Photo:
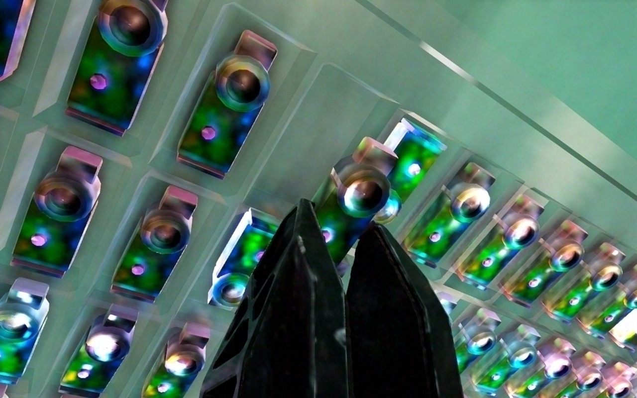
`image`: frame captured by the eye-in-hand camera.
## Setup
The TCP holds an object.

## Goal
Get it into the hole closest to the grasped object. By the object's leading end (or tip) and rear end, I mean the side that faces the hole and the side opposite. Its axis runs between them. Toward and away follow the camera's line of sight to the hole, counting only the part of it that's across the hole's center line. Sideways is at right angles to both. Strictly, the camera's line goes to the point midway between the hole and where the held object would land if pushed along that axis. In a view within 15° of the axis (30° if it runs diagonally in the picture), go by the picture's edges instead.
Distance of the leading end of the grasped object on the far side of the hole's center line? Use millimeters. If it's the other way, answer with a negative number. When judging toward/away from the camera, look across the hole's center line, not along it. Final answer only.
7.7
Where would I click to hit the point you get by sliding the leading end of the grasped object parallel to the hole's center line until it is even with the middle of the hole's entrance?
(330, 179)
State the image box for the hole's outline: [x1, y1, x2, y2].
[241, 58, 400, 232]
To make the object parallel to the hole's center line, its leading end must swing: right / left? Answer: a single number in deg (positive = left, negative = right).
0
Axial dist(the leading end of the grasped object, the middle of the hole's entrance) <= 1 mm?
no
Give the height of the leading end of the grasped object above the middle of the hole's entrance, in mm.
10.0
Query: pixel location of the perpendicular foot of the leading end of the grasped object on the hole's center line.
(328, 173)
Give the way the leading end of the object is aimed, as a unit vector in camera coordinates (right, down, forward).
[-0.20, -0.50, 0.84]
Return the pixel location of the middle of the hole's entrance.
(319, 154)
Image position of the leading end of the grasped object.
(339, 199)
